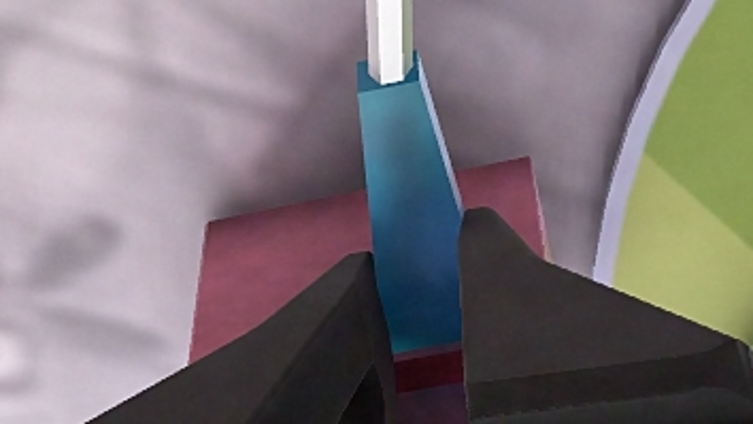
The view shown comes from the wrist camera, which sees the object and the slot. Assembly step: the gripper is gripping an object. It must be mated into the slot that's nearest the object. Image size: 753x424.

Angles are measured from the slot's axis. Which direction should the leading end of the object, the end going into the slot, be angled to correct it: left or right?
right

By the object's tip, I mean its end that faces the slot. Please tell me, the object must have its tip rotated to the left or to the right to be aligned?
To the right.

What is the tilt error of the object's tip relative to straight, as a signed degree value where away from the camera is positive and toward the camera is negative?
+9.5°

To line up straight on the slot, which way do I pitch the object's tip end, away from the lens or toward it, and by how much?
Toward the lens, 9.5°

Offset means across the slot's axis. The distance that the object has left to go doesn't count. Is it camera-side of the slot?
No.
